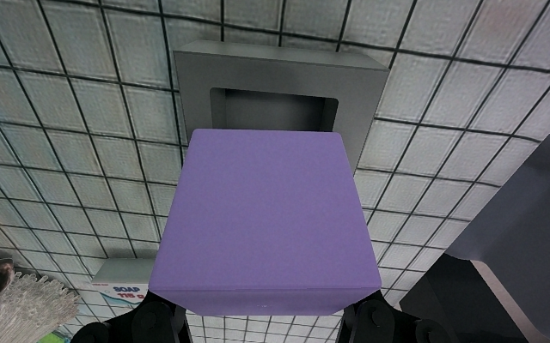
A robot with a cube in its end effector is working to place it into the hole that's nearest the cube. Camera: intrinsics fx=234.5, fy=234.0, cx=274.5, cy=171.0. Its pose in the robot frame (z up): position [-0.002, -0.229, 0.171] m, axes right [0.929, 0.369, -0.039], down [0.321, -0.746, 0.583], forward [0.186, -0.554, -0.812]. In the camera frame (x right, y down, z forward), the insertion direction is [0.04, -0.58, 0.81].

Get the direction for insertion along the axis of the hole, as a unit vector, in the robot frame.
[0.00, 0.00, -1.00]
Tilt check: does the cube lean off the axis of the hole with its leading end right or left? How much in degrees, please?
4 degrees left
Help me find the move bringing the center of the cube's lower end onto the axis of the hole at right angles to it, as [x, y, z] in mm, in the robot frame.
[-1.5, 5.6, 0.0]
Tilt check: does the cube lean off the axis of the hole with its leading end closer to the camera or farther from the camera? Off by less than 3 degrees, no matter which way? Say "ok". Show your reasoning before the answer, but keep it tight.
Leading end at (267, 173)
50 mm back along its center line: (266, 261)
If it were straight, that would be at (260, 245)
The difference has a component of 19.8 px farther from the camera
At about 1.41 px/mm, that's 19.8 / 1.41 = 14.0 mm
Its rear end leans asin(14.0 / 50) = 16° that way, so its leading end points closer to the camera
Answer: Closer
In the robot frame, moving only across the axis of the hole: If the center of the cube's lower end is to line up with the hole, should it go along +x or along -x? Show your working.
Move right ≈ 0.1 mm, along [0.96, 0.27, 0.00]
Move farther from the camera ≈ -5.8 mm, along [0.27, -0.96, 0.00]
x: 0.1 × 0.96 + -5.8 × 0.27 = -1.5 mm
Answer: -x
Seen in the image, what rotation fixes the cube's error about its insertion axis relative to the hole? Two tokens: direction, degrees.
clockwise 2
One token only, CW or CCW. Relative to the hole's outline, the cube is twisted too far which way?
CCW
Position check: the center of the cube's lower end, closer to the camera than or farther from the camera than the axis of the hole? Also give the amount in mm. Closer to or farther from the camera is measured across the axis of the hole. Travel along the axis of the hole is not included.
5.8 mm farther
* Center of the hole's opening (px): (270, 148)
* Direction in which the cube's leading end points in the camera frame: [-0.01, -0.79, 0.61]
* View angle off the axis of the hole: 30 degrees
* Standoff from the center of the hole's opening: 18.2 mm
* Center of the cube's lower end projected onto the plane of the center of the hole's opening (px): (269, 156)
